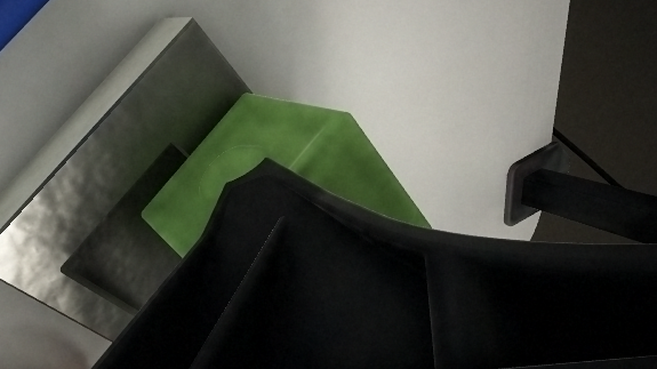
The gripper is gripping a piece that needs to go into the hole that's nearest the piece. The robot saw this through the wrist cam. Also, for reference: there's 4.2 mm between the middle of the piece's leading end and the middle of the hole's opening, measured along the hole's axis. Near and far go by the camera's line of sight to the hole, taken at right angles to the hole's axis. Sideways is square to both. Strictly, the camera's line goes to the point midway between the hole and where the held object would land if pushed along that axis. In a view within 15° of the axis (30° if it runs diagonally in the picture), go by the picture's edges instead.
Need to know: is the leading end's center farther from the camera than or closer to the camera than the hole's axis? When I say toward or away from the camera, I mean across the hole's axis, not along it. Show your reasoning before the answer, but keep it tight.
Leading end at (241, 197), hole at (174, 247)
Gap along the axis ≈ 4.2 mm
Pushed straight in, it lands at (235, 194)
Its miss has a component of 16.8 px farther from the camera
Scale that way ≈ 2.3 px/mm
Offset = 16.8 / 2.3 = 7.3 mm
Final answer: Farther
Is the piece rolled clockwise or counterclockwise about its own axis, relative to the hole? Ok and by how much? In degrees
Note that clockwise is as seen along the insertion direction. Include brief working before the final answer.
Across its leading end, its midline runs from (192, 256) to (289, 141)
Matched to the hole, that would run from (192, 255) to (289, 141)
So it's rolled about 1° counterclockwise
Final answer: Counterclockwise, 1°
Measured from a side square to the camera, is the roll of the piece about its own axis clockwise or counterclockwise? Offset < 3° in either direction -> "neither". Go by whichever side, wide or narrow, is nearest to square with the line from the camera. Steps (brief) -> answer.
Across its leading end, its midline runs from (192, 256) to (289, 141)
Square to the camera, that would run from (203, 262) to (279, 132)
So it's rolled about 12° clockwise
Final answer: Clockwise
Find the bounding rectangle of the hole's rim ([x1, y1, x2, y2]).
[57, 138, 266, 341]
